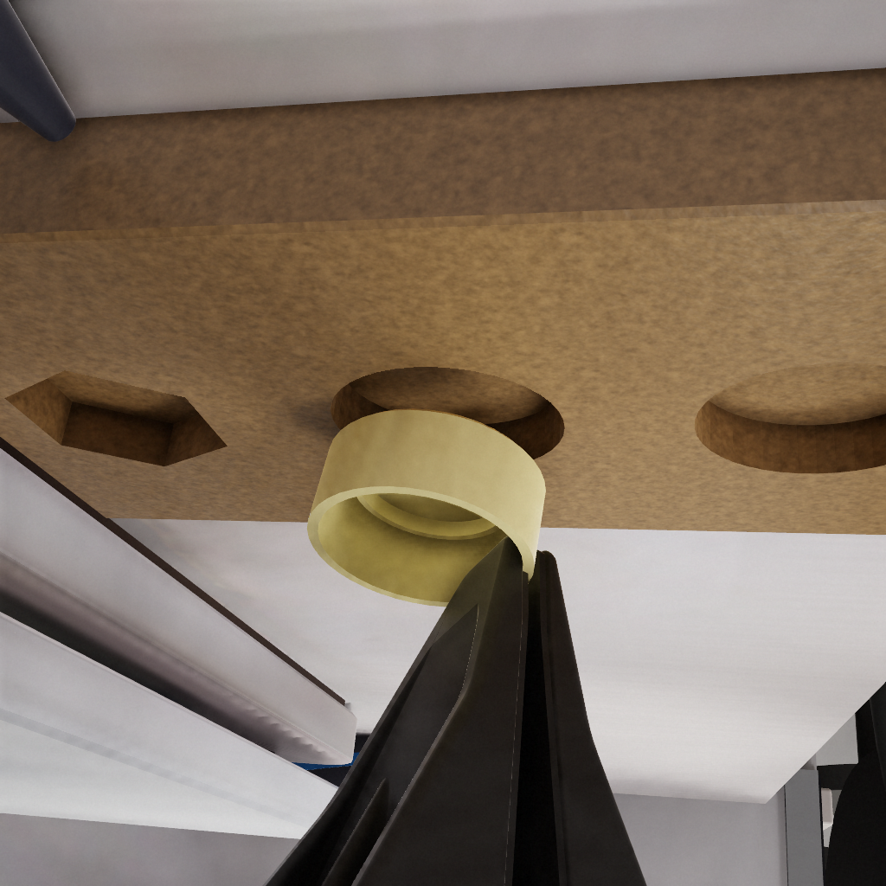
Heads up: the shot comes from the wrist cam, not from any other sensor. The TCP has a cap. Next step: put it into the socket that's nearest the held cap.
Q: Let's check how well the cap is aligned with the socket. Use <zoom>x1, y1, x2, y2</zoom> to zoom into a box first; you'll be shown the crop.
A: <zoom>190, 330, 590, 730</zoom>
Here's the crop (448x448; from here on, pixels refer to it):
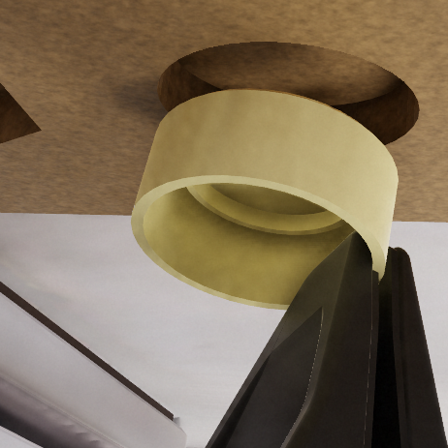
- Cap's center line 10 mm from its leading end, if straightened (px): [269, 234]

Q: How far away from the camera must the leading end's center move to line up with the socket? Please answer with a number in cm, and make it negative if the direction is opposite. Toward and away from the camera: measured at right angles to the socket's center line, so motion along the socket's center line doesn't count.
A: -0.34

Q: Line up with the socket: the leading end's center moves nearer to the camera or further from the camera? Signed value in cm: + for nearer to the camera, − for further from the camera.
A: 0.34
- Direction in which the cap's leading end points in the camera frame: [0.18, -0.80, 0.57]
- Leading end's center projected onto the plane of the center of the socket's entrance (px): [281, 115]
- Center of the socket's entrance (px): [287, 104]

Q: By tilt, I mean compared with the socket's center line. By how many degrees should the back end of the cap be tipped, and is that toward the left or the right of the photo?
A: 6°, toward the right.

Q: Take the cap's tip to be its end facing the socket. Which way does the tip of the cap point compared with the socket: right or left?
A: Right
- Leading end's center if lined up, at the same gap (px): [283, 149]
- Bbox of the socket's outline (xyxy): [158, 42, 418, 156]
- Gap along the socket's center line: 0.62 cm

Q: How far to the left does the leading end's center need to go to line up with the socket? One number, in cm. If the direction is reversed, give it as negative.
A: -0.07

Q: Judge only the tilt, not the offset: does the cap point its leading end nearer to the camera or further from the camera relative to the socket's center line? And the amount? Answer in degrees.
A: Further, 11°

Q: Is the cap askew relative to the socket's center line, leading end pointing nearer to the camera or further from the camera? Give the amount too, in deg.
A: Further, 11°
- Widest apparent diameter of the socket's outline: 262 px
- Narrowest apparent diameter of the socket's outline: 112 px
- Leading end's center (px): [276, 159]
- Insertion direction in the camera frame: [0.09, -0.91, 0.41]
